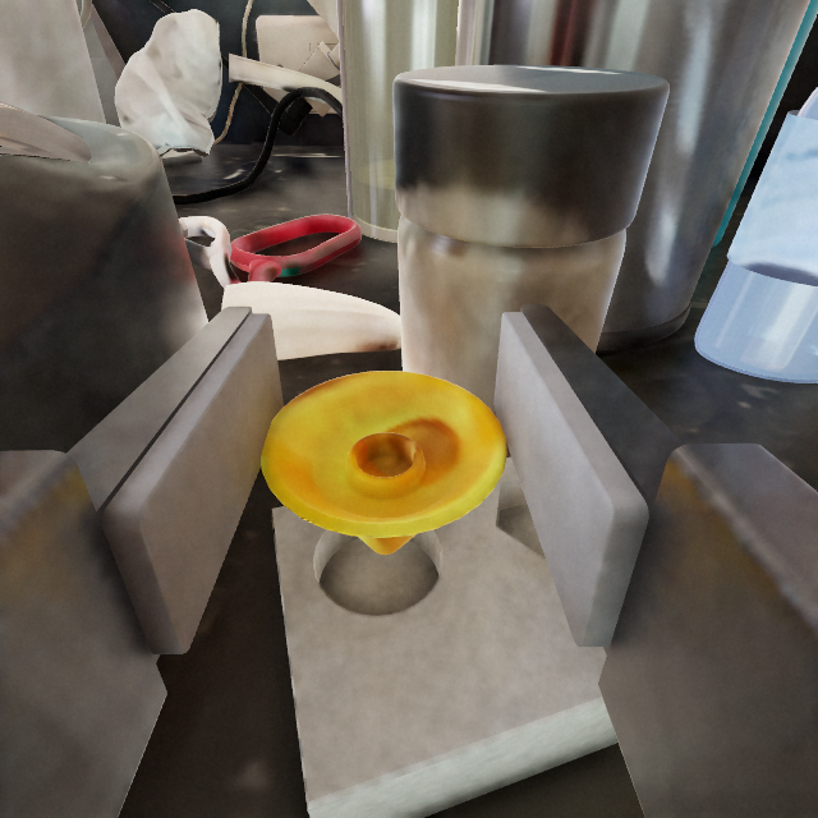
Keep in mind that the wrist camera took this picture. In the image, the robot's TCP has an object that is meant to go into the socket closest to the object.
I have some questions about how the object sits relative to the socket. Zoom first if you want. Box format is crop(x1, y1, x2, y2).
crop(240, 430, 570, 760)
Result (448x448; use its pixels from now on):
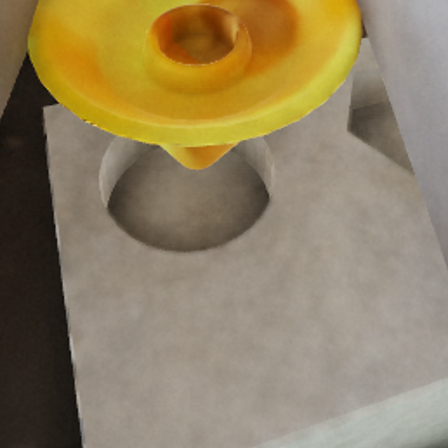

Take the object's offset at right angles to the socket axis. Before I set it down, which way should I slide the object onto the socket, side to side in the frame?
Left

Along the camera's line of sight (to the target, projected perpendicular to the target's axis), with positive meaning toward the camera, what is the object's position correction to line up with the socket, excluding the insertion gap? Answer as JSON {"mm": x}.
{"mm": -4.7}

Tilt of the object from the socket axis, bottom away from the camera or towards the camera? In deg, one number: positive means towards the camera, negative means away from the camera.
+1
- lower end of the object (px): (199, 110)
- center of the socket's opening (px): (187, 170)
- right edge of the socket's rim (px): (274, 166)
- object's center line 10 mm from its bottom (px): (197, 53)
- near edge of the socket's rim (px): (189, 252)
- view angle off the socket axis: 36 deg
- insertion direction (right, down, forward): [-0.01, 0.78, 0.62]
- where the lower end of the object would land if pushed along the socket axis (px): (201, 197)
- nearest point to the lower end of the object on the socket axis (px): (184, 83)
